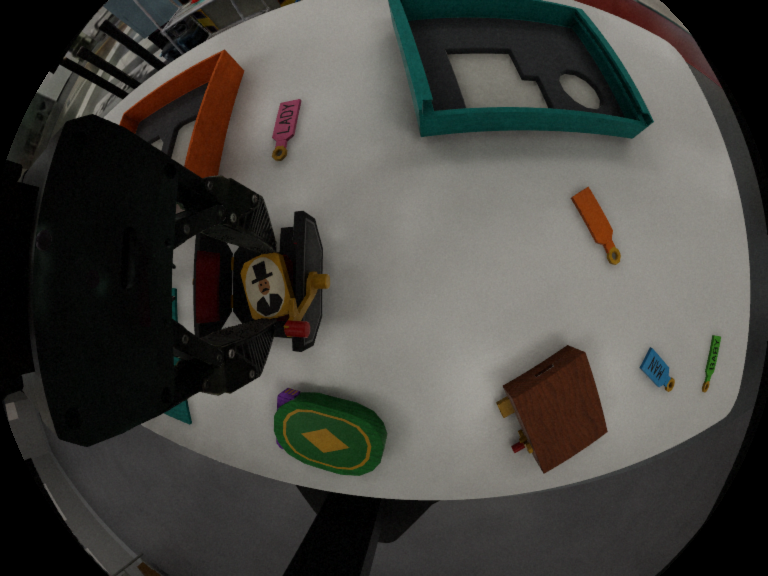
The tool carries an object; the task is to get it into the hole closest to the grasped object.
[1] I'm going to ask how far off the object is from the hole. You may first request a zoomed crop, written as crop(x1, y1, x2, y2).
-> crop(210, 220, 340, 350)
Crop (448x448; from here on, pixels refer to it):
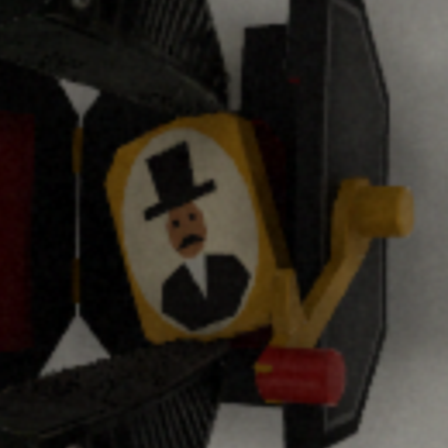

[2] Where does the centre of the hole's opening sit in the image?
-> (205, 233)

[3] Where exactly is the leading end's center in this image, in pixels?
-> (204, 231)

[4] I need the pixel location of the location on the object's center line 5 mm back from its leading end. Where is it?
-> (192, 231)

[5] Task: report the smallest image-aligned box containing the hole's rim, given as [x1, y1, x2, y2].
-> [133, 118, 284, 348]

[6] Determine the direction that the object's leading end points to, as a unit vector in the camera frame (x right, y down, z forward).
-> [0.17, 0.01, 0.99]

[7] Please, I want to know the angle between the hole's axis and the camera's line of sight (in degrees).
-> 32

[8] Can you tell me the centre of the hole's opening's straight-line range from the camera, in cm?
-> 21.7 cm

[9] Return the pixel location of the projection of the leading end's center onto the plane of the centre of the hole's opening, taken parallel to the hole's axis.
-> (213, 231)

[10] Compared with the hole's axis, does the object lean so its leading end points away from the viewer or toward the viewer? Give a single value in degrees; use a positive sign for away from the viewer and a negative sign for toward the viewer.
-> -1

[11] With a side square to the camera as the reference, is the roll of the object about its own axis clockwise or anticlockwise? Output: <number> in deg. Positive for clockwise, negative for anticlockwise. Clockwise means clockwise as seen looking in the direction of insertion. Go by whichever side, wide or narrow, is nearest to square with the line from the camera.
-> -20

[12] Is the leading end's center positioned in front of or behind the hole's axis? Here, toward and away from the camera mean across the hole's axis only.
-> In front

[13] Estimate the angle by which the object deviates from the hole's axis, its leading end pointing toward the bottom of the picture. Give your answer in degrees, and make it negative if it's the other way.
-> 0

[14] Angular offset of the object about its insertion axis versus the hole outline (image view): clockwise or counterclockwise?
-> counterclockwise

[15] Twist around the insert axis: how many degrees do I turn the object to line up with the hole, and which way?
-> 19°, clockwise

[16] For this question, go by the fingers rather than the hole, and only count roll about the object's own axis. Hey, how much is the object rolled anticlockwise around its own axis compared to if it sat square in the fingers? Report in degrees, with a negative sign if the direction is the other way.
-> 20
